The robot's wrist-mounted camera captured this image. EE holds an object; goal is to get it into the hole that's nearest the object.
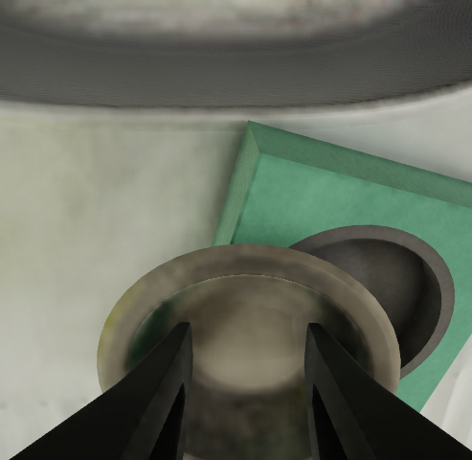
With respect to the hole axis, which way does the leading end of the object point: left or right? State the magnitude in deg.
right, 5°

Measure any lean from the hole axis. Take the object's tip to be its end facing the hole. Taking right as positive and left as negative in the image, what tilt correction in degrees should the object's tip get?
-5°

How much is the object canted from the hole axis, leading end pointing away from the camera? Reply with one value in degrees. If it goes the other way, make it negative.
6

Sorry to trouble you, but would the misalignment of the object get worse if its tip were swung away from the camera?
Yes

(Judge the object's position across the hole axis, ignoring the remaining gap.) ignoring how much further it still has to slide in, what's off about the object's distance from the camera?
it's too close

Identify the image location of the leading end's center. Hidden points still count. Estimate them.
x=250, y=334

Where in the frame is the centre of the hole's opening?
x=346, y=323

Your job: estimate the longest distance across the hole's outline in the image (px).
197 px

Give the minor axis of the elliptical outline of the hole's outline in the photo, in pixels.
147 px

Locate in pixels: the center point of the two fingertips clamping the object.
x=249, y=341

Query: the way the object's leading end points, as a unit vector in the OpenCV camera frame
[0.00, -0.41, 0.91]

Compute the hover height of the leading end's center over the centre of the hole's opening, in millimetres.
3.6 mm

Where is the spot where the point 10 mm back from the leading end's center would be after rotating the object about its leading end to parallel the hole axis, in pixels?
x=254, y=362

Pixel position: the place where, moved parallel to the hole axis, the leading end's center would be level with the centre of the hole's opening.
x=249, y=325
